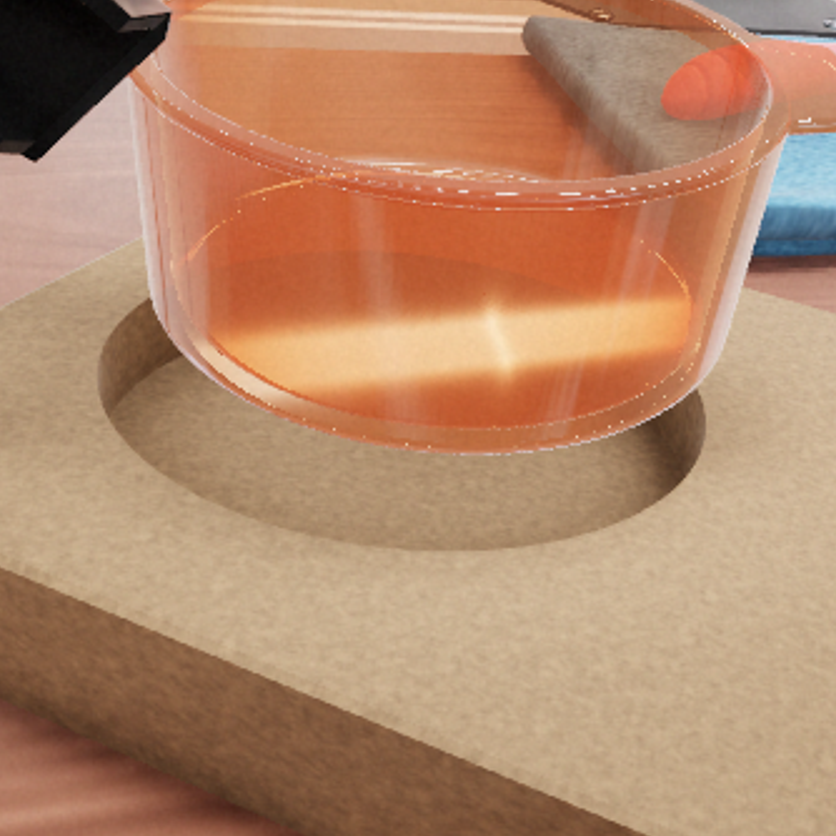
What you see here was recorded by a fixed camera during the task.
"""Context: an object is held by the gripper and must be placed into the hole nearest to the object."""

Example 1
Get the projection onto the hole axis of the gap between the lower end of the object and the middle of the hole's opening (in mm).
11.5 mm

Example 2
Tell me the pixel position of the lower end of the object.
(442, 295)

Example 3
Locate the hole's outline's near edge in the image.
(386, 548)

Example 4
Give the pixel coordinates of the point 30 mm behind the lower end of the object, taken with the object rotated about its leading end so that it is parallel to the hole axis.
(465, 95)

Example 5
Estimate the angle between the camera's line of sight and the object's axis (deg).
60.1°

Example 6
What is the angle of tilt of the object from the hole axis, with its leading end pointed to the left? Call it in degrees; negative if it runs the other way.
-1.3

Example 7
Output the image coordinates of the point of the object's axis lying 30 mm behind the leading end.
(459, 101)

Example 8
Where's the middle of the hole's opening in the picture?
(408, 375)

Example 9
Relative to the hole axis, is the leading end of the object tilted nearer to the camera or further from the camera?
Further

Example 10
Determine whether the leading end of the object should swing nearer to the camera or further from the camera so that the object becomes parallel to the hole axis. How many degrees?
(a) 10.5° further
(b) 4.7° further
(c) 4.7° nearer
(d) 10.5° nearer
c

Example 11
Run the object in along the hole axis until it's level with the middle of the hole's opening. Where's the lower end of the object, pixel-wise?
(434, 365)

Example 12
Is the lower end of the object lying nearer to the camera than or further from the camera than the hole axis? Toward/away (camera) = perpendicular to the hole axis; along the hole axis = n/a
Further

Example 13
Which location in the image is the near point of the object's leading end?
(426, 460)

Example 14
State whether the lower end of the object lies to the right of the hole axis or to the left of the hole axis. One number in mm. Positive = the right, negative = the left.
+3.5

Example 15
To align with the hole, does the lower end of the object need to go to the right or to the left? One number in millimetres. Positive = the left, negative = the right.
+3.5

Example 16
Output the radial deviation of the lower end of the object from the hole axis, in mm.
5.2 mm
